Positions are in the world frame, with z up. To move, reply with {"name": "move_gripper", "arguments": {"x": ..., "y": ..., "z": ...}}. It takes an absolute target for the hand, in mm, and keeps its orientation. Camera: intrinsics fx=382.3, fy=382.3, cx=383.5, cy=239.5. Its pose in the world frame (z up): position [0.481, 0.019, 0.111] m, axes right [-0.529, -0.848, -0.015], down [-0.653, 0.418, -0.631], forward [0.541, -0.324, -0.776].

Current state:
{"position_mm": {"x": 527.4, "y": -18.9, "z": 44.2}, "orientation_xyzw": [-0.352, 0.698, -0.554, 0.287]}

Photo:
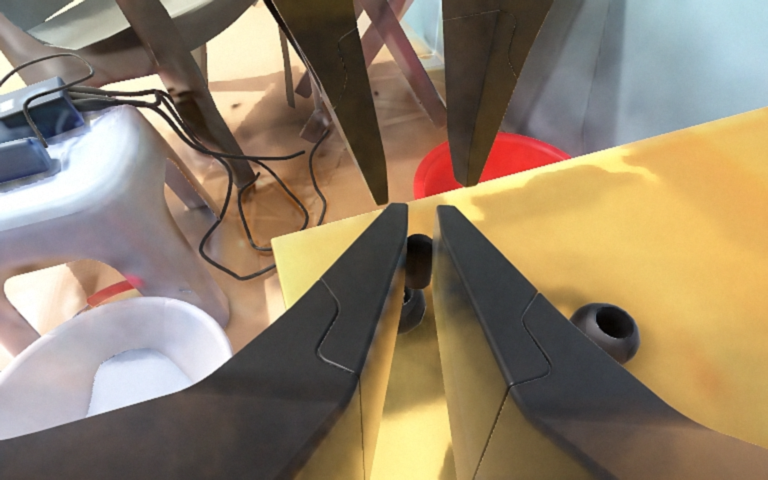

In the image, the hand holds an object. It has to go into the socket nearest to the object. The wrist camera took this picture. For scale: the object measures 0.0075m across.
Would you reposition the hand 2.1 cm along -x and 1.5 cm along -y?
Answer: {"name": "move_gripper", "arguments": {"x": 506.4, "y": -33.9, "z": 44.2}}

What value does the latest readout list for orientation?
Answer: [-0.352, 0.698, -0.554, 0.287]

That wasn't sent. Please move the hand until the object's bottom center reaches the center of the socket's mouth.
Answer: {"name": "move_gripper", "arguments": {"x": 532.1, "y": -15.9, "z": 34.7}}
